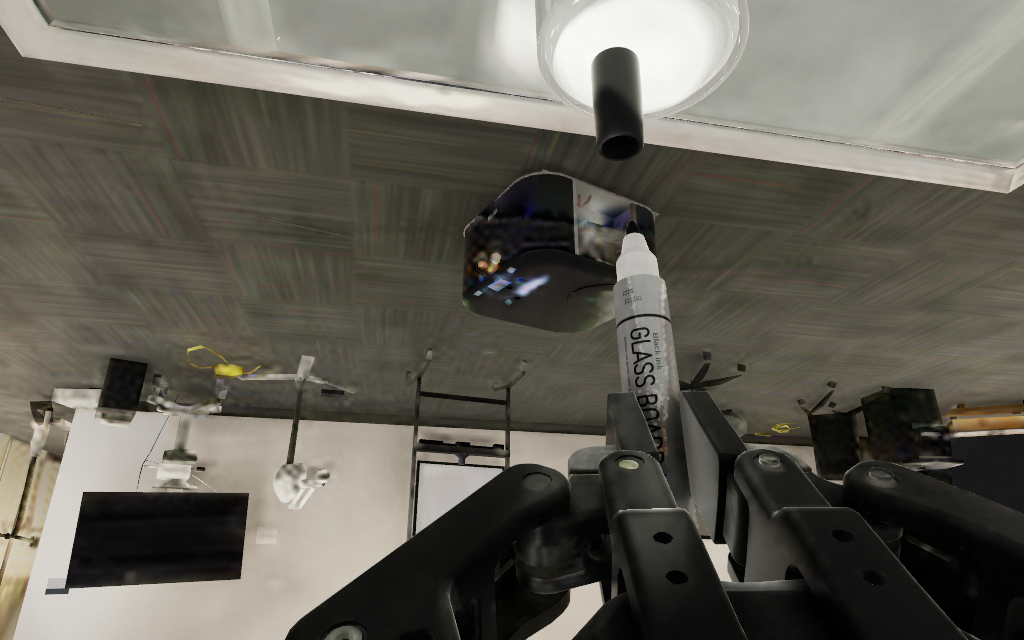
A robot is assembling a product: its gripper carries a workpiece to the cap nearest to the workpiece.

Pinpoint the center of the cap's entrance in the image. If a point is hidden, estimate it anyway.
(620, 147)
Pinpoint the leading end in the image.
(631, 221)
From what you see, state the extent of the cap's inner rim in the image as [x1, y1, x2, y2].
[601, 135, 639, 159]
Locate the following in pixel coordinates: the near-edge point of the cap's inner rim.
(619, 135)
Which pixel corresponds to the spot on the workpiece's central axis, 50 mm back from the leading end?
(648, 366)
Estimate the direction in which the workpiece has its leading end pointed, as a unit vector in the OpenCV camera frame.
[-0.01, -0.89, 0.46]
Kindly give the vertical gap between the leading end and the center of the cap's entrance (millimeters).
34.6 mm
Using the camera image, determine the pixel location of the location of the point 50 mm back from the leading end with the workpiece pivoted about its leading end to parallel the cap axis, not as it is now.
(642, 372)
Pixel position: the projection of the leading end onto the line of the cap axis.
(626, 234)
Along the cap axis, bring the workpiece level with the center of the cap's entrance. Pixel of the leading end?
(625, 133)
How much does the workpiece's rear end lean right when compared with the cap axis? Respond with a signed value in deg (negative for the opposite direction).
2
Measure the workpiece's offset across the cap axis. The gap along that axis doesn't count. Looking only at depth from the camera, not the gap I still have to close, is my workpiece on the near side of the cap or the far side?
It's on the near side.
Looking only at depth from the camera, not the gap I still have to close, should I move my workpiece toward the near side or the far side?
Toward the far side.
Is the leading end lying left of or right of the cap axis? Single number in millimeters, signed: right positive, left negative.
1.9
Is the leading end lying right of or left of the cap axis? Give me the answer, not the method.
Right
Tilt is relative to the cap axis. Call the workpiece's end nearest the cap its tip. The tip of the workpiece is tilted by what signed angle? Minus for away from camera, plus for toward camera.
-5°
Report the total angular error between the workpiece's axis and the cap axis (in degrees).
5°
